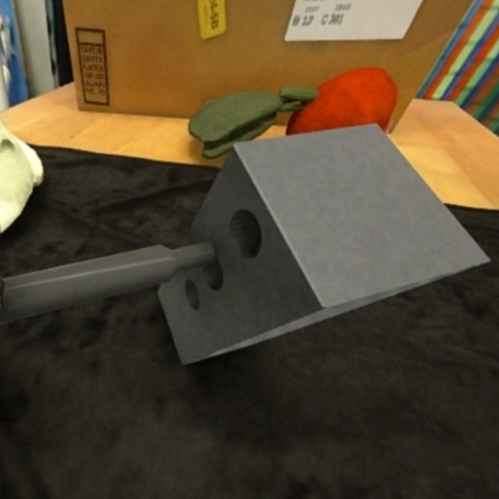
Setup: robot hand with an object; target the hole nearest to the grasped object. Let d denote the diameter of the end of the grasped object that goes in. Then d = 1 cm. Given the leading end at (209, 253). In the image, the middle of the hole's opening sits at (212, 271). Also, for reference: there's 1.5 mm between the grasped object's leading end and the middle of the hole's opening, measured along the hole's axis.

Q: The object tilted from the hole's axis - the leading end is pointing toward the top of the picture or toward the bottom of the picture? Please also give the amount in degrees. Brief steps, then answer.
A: Leading end at (209, 253)
30 mm back along its center line: (99, 278)
If it were straight, that would be at (99, 277)
The difference has a component of 1.0 px toward the bottom of the picture
At about 4.03 px/mm, that's 1.0 / 4.03 = 0.2 mm
Its rear end leans asin(0.2 / 30) = 0° that way
Answer: 0°

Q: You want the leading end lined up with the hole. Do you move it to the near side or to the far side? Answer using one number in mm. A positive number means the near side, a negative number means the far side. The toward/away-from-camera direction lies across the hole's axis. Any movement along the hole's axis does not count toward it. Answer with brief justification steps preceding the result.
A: Leading end at (209, 253), hole at (212, 271)
Gap along the axis ≈ 1.5 mm
Pushed straight in, it lands at (214, 252)
Its miss has a component of 6.3 px to the near side
Scale that way ≈ 1.79 px/mm
Offset = 6.3 / 1.79 = 3.5 mm
Answer: -3.5

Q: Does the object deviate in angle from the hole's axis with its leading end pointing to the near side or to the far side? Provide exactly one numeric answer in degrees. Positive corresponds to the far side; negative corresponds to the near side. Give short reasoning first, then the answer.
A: If it were straight, the object would be seen about 62° from end-on
It's seen about 63° from end-on
Its rear end leans 63 - 62 = 1° to the far side, so its leading end points to the near side
Answer: -1

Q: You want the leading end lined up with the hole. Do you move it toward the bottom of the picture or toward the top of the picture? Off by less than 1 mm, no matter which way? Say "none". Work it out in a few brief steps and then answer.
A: Leading end at (209, 253), hole at (212, 271)
Gap along the axis ≈ 1.5 mm
Pushed straight in, it lands at (214, 252)
Its miss has a component of 18.7 px toward the top of the picture
Scale that way ≈ 3.63 px/mm
Offset = 18.7 / 3.63 = 5.2 mm
Answer: down

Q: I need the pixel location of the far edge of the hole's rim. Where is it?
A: (203, 273)

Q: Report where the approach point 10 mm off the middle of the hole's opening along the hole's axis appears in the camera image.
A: (179, 279)

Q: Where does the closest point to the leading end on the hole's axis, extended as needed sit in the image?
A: (207, 272)
